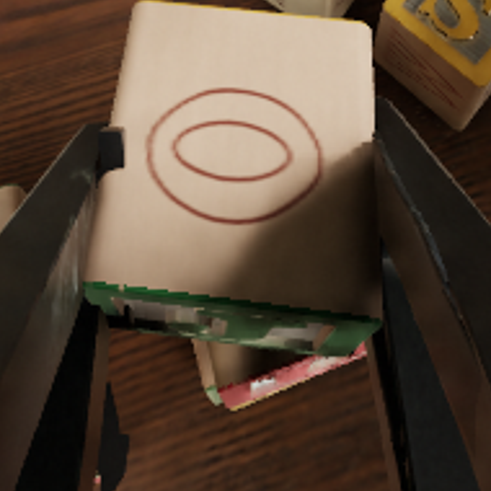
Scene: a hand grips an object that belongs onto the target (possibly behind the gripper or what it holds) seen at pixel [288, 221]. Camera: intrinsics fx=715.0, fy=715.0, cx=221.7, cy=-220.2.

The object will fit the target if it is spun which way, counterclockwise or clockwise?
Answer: counterclockwise

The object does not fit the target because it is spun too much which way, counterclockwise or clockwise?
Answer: clockwise

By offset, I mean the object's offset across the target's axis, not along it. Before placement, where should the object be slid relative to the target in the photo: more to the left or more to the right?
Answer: It should be slid more to the right.

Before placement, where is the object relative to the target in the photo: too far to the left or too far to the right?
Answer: It's too far to the left.

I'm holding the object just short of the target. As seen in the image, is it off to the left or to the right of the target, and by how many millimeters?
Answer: To the left, 7.3 mm

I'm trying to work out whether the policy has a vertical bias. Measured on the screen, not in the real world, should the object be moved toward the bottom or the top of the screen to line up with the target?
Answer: Bottom

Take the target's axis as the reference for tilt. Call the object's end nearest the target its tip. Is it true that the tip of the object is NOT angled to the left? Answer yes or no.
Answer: no

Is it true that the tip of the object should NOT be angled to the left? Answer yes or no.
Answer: yes

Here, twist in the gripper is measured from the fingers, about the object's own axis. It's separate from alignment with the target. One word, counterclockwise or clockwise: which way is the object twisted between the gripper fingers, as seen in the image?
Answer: clockwise
